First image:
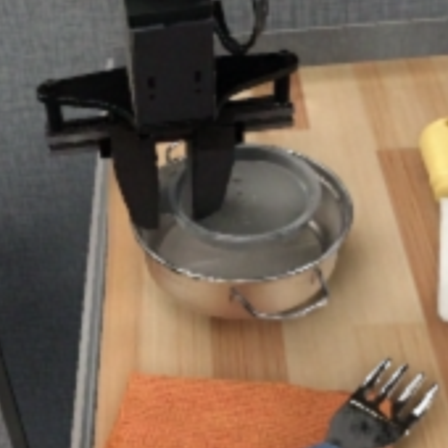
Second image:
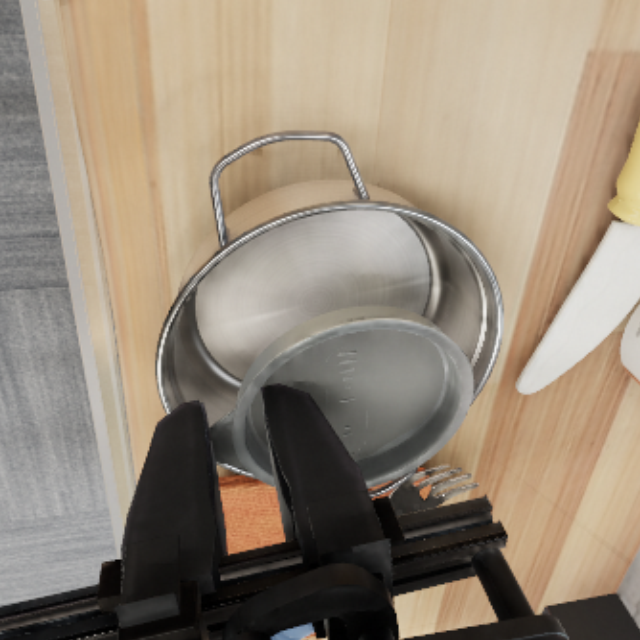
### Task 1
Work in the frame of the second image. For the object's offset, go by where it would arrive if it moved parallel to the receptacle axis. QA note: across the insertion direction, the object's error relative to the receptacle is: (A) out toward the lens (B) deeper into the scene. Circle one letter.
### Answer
B

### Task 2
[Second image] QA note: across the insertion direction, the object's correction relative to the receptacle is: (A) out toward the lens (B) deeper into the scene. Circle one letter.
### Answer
A

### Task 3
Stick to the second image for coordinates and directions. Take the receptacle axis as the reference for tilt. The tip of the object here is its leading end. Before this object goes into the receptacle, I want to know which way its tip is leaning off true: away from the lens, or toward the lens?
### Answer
Toward the lens
